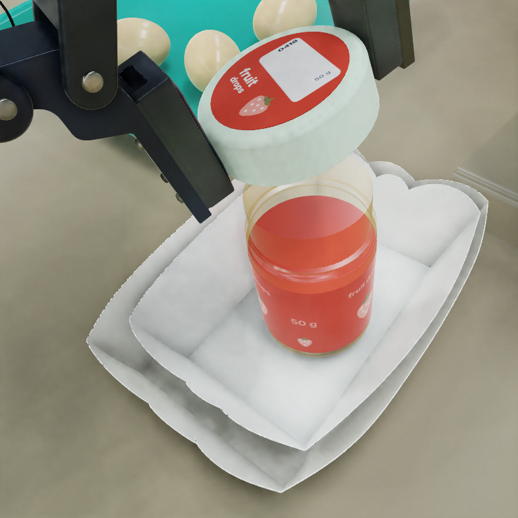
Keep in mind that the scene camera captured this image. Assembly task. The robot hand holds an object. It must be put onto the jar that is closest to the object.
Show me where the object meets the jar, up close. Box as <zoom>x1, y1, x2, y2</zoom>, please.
<zoom>100, 30, 380, 310</zoom>
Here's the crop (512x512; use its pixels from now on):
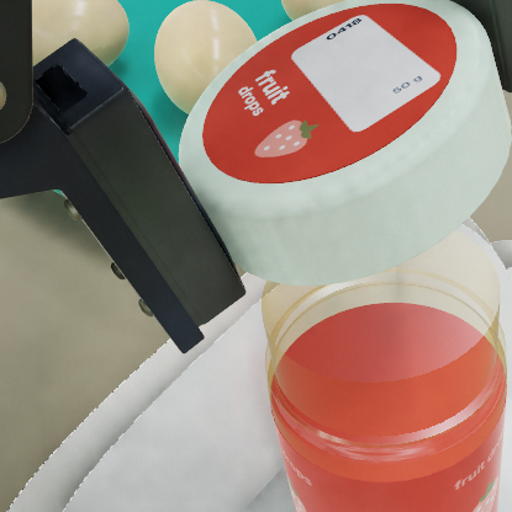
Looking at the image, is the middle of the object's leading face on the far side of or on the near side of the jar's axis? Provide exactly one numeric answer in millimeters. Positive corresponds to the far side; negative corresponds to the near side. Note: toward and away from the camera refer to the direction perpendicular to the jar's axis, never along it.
4
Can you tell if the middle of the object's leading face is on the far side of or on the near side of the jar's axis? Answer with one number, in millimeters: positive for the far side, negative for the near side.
4
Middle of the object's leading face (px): (356, 171)
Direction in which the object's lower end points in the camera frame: [0.37, 0.56, 0.74]
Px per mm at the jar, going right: 5.1
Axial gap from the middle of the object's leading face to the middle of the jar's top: 26 mm
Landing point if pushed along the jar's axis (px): (367, 279)
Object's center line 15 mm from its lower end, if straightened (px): (349, 97)
